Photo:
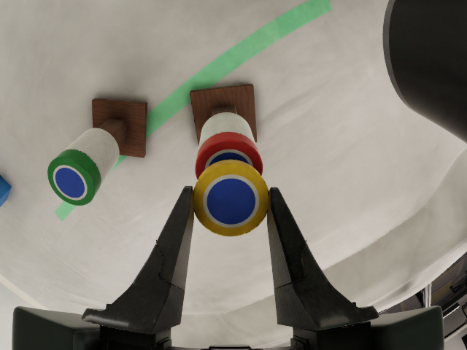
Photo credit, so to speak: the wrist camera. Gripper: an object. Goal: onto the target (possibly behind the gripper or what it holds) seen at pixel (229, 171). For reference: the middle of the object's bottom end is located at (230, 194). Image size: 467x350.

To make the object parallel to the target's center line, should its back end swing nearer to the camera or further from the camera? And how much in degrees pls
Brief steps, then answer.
If it were straight, the object would be seen about 36° from end-on
It's seen about 17° from end-on
Its back end leans 36 - 17 = 19° nearer to the camera, so its leading end points further from the camera
Final answer: 19° further
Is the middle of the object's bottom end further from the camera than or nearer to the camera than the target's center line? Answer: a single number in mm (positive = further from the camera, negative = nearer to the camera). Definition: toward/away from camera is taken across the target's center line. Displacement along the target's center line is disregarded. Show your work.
Leading end at (230, 194), target at (229, 171)
Gap along the axis ≈ 12.8 mm
Pushed straight on, it lands at (229, 182)
Its miss has a component of 10.8 px further from the camera
Scale that way ≈ 1.41 px/mm
Offset = 10.8 / 1.41 = 7.7 mm
Final answer: 7.7
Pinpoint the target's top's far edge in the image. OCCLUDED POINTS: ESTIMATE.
(231, 198)
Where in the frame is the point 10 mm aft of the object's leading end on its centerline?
(231, 200)
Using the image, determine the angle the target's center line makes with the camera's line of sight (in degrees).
31
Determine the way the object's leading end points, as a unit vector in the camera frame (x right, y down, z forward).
[-0.04, -0.21, 0.98]
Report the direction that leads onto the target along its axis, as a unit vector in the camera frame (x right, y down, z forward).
[-0.06, -0.52, 0.85]
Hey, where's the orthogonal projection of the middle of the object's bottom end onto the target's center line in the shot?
(230, 183)
